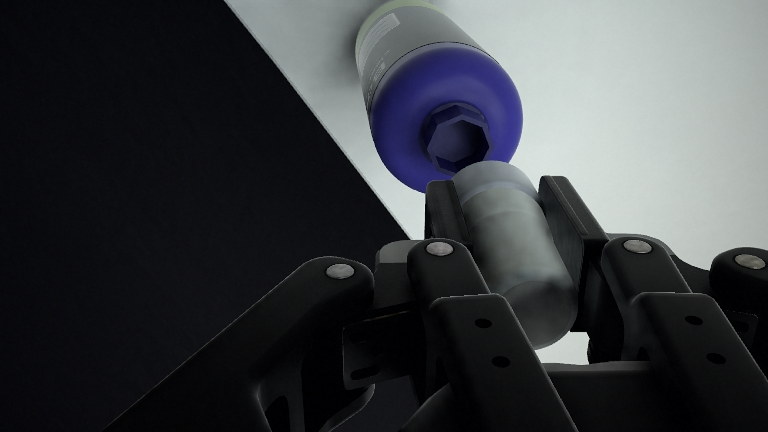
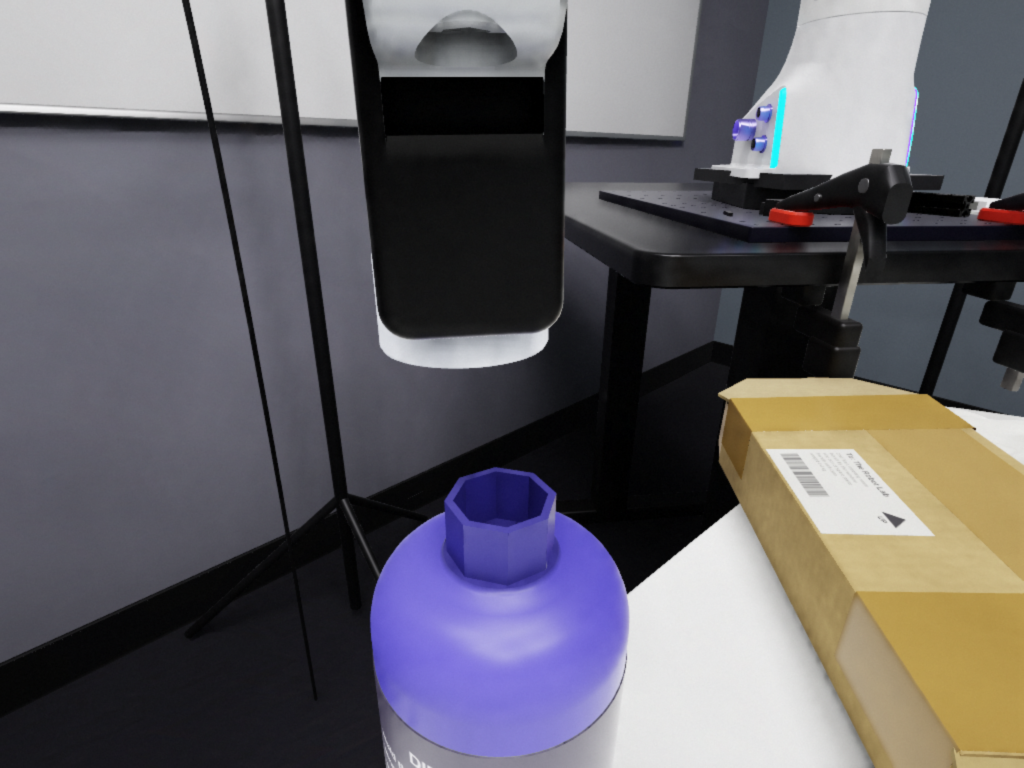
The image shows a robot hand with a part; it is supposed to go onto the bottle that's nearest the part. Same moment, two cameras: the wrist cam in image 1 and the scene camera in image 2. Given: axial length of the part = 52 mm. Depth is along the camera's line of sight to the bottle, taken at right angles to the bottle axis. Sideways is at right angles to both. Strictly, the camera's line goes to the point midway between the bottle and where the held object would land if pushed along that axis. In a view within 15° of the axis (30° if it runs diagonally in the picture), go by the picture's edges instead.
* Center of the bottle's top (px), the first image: (460, 147)
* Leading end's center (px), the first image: (487, 205)
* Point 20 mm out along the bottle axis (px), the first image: (474, 170)
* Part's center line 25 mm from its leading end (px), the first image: (505, 250)
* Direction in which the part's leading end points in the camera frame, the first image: [-0.03, -0.42, 0.91]
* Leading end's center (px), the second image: (465, 342)
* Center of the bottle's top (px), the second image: (501, 496)
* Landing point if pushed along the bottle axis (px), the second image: (469, 505)
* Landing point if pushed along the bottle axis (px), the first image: (466, 165)
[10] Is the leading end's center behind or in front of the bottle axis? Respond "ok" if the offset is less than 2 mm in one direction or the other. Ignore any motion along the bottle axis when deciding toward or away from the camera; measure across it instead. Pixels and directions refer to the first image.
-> Behind
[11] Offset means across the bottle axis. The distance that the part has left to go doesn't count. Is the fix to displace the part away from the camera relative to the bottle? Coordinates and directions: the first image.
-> No
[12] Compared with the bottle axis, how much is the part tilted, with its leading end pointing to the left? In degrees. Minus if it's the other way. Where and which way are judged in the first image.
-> -3
